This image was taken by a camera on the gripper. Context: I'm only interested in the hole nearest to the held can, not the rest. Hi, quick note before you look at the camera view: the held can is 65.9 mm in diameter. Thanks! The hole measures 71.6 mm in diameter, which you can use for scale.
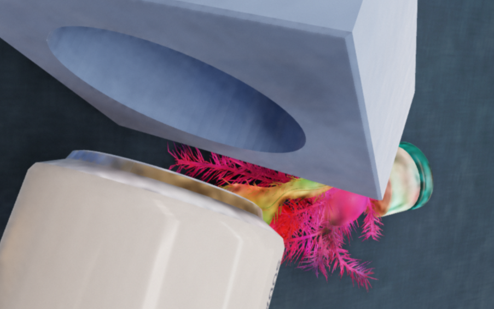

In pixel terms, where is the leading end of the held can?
(169, 180)

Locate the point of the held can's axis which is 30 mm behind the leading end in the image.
(131, 297)

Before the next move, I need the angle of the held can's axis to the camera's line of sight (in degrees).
85°

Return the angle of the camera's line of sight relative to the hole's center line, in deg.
75°

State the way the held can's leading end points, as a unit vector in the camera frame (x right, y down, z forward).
[0.28, -0.94, 0.21]

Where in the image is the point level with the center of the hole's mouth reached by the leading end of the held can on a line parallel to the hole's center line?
(198, 106)

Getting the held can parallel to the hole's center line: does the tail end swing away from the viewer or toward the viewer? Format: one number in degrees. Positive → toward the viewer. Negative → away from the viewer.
1

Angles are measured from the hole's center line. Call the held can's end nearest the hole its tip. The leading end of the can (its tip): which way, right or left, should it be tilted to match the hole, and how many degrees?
Right, 4°

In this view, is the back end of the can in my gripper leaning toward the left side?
No
